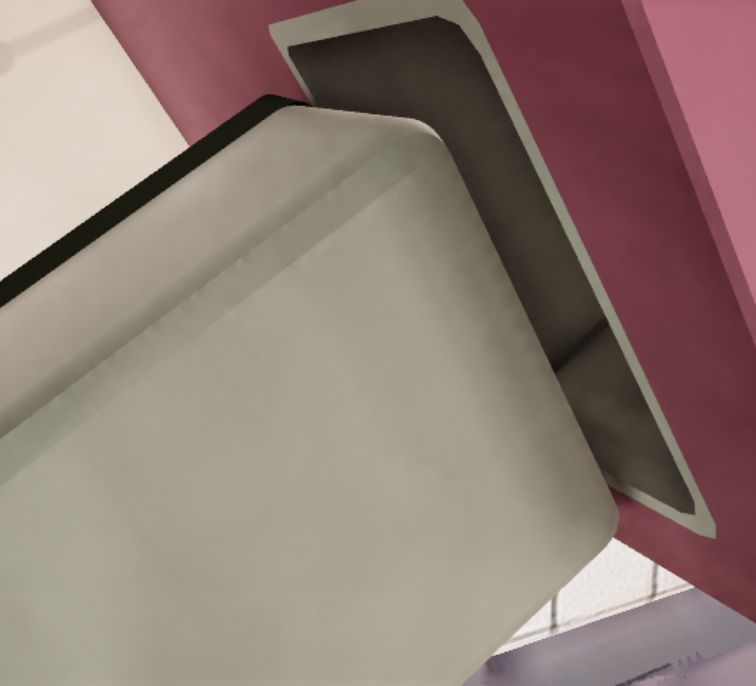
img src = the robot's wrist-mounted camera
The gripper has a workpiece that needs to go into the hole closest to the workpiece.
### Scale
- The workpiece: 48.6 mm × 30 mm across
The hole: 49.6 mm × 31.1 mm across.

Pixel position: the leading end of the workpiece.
[456, 303]

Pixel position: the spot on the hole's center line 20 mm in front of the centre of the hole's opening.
[320, 418]

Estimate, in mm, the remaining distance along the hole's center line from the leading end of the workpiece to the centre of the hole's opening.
1 mm

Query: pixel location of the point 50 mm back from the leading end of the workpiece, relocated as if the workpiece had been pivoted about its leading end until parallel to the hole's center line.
[30, 662]

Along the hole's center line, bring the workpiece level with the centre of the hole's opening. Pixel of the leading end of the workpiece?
[467, 294]

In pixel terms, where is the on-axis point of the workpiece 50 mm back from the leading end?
[28, 656]

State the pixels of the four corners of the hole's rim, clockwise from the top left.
[280, 42], [460, 12], [705, 524], [502, 419]

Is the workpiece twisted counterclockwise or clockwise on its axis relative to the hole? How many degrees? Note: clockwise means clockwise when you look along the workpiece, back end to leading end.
clockwise, 4.5°

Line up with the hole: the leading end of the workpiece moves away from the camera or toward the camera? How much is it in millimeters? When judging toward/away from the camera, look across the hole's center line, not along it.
toward, 7 mm

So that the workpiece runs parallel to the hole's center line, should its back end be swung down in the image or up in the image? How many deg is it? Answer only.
down, 0.6°

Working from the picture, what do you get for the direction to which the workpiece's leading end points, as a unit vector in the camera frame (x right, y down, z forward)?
[0.76, -0.62, 0.22]

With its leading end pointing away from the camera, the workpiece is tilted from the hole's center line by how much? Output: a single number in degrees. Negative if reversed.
-0.6

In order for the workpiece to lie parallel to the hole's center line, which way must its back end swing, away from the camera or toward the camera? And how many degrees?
toward, 0.6°

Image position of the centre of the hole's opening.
[487, 277]

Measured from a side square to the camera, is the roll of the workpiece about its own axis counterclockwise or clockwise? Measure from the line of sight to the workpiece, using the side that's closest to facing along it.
clockwise
